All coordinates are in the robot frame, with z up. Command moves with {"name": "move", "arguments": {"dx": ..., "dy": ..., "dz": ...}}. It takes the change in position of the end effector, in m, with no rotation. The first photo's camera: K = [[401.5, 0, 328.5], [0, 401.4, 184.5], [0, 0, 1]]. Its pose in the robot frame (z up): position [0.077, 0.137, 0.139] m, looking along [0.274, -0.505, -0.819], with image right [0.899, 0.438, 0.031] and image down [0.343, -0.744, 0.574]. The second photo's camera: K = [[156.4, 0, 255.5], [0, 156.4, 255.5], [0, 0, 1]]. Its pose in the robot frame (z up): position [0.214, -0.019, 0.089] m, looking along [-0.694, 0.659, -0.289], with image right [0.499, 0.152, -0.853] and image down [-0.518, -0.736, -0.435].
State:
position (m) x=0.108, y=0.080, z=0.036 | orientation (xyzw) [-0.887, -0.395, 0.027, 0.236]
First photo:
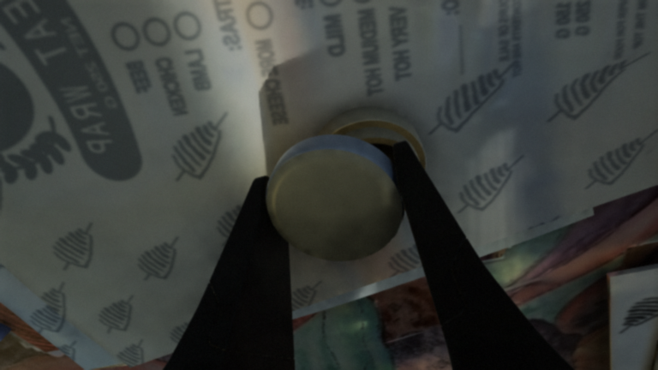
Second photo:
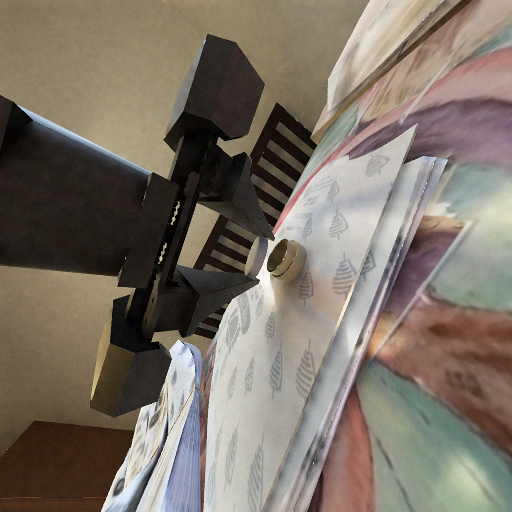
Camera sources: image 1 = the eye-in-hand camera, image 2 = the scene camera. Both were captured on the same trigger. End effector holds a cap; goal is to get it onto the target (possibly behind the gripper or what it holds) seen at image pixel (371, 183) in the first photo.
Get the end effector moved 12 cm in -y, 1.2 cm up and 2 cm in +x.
{"name": "move", "arguments": {"dx": 0.020, "dy": -0.120, "dz": 0.012}}
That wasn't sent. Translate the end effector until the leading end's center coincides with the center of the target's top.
{"name": "move", "arguments": {"dx": 0.012, "dy": 0.002, "dz": -0.011}}
